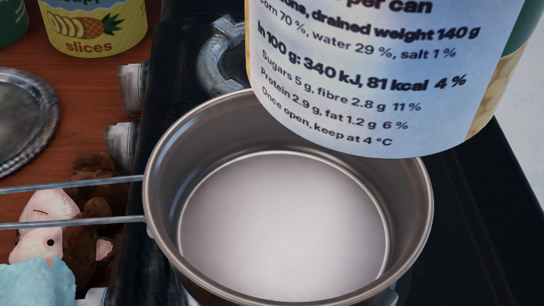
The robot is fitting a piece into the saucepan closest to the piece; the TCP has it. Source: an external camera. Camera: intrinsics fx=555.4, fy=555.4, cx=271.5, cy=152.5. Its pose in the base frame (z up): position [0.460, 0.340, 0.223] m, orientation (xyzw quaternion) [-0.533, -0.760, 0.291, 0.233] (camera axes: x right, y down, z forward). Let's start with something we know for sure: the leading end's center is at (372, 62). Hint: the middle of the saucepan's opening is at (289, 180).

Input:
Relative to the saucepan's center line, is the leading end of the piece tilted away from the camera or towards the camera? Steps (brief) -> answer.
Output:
If it were straight, the piece would be seen about 54° from end-on
It's seen about 49° from end-on
Its tail end leans 54 - 49 = 5° towards the camera, so its leading end points away from the camera
=> away
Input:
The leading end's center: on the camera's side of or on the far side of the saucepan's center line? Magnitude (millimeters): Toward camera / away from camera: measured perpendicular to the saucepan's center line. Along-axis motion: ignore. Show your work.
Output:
Leading end at (372, 62), saucepan at (289, 180)
Gap along the axis ≈ 53.6 mm
Pushed straight in, it lands at (344, 193)
Its miss has a component of 4.1 px towards the camera
Scale that way ≈ 2.26 px/mm
Offset = 4.1 / 2.26 = 1.8 mm
=> 1.8 mm to the camera's side
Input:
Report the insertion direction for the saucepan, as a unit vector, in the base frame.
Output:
[0.00, 0.00, -1.00]
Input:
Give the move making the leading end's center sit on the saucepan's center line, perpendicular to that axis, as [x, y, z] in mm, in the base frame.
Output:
[1.2, -18.7, 0.0]
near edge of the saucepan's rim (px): (265, 300)
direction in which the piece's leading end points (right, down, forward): [-0.01, 0.63, 0.78]
